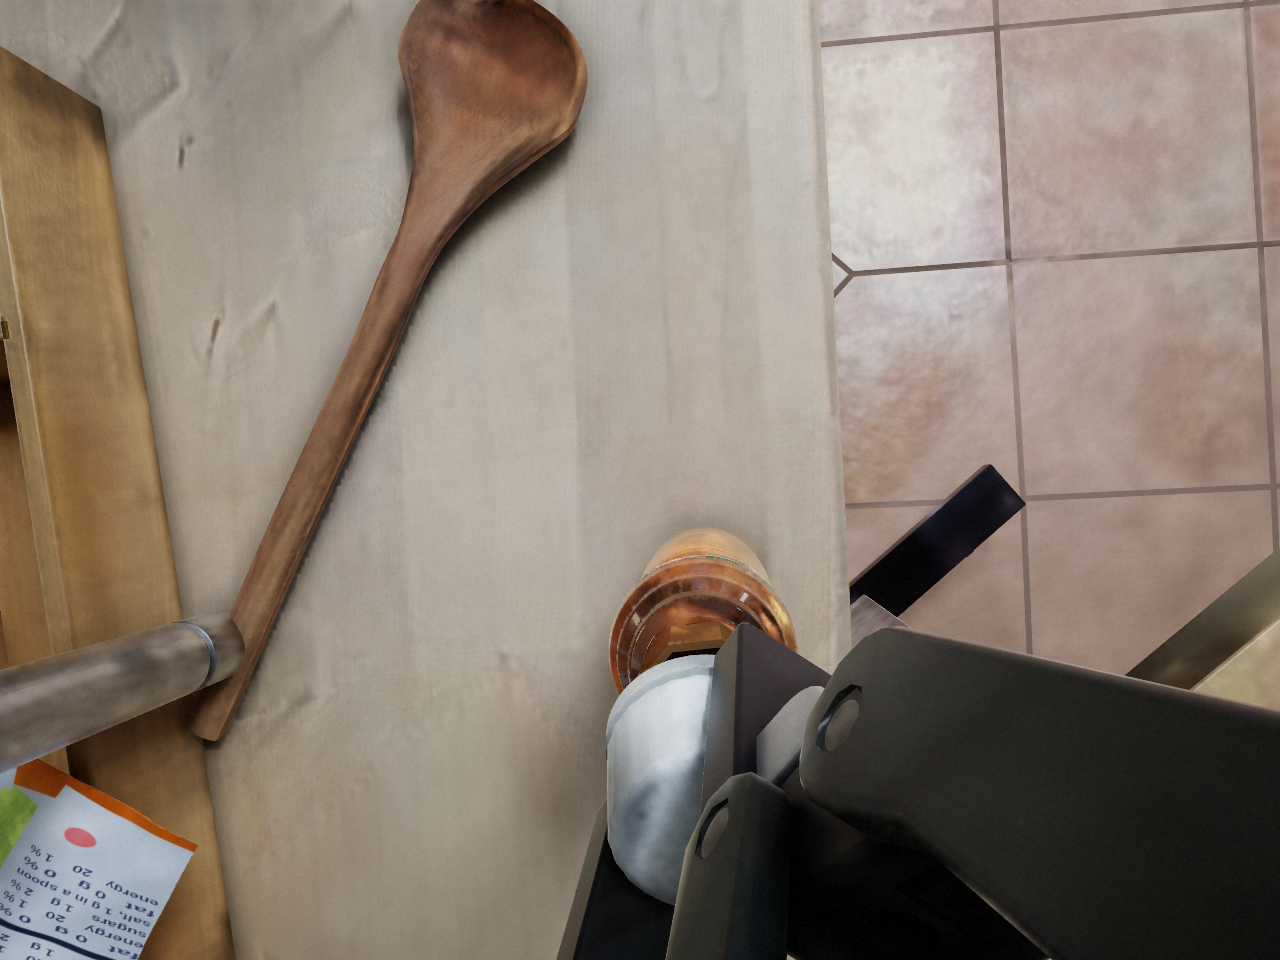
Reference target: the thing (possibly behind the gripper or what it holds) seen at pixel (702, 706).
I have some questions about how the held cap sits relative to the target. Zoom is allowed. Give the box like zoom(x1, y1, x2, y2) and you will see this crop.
zoom(510, 530, 860, 880)
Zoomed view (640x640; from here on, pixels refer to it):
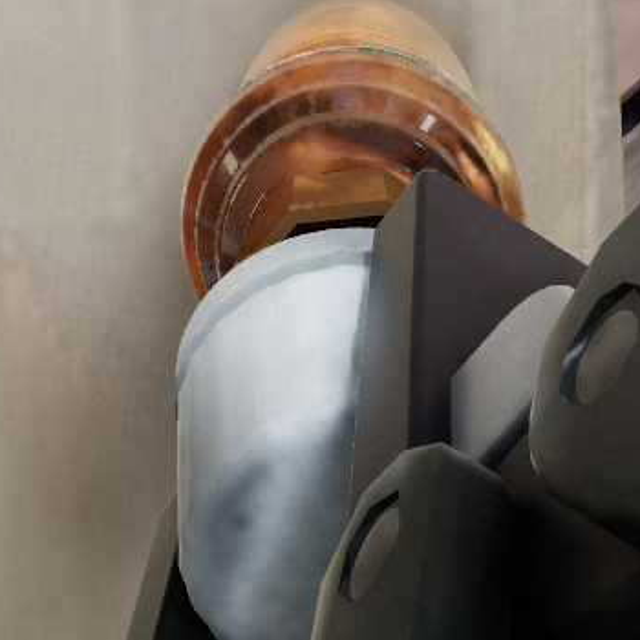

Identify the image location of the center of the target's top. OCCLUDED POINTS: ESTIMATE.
[351, 322]

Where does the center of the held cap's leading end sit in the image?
[350, 373]

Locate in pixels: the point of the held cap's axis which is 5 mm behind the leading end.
[356, 415]

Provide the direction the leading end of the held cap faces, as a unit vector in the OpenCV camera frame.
[0.00, -0.36, 0.93]

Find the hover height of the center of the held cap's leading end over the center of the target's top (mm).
14 mm

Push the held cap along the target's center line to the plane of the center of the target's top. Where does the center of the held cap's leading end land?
[349, 322]

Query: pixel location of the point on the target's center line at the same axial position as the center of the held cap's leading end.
[352, 374]

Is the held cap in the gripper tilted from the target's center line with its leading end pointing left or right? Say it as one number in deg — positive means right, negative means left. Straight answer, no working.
-4

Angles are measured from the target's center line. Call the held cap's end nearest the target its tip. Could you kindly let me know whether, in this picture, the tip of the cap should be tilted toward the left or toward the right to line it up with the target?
The tip should be tilted toward the right.

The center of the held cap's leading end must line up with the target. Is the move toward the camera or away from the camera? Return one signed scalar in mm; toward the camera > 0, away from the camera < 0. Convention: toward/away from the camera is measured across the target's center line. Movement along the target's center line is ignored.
0

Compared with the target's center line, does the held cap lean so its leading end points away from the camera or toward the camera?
Toward

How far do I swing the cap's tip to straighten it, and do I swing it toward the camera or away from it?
21°, away from the camera
